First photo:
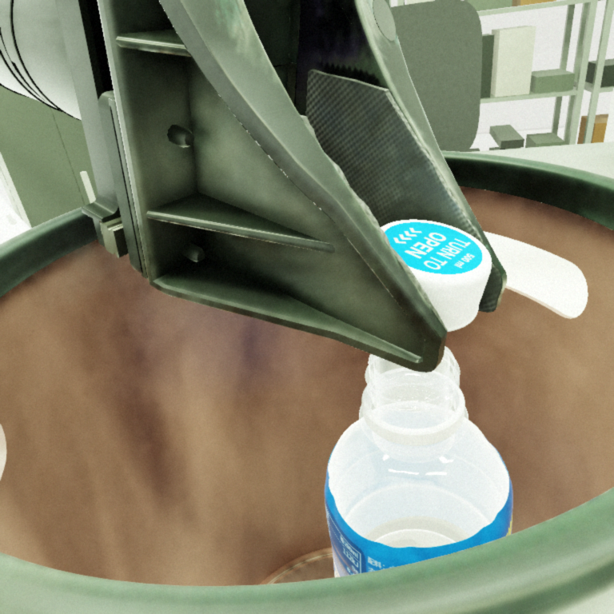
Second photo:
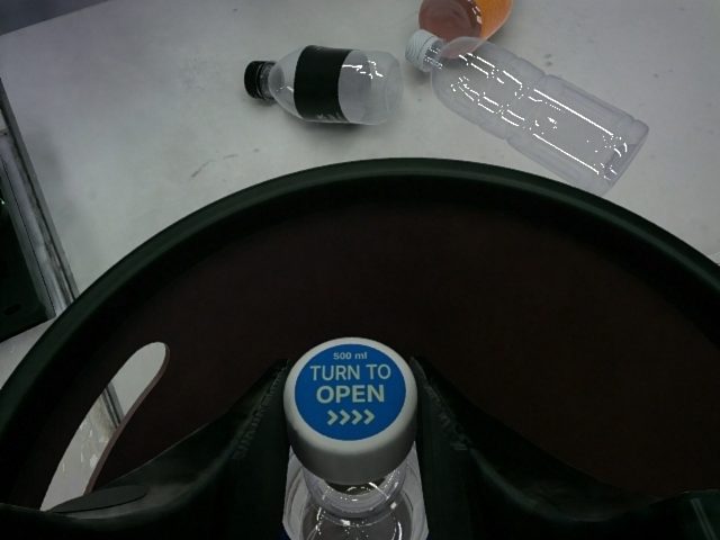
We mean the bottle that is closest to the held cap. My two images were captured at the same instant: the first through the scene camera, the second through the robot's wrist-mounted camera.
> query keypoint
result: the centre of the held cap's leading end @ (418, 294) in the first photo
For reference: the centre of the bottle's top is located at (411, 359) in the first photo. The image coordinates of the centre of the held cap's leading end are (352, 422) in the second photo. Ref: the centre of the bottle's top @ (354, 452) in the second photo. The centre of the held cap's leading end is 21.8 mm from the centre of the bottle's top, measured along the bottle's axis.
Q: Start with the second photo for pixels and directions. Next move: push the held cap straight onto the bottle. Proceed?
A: No. Swing the held cap's top 14° down in the image, pivoting on its lower end. Shift the held cap 2 mm down in the image. Then push it straight on.
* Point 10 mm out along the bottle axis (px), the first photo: (410, 330)
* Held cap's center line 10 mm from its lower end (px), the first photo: (426, 263)
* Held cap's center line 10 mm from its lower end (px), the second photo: (350, 400)
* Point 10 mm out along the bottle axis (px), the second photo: (353, 443)
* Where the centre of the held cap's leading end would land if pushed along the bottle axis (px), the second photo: (353, 444)
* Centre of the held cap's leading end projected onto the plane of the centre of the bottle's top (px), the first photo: (418, 361)
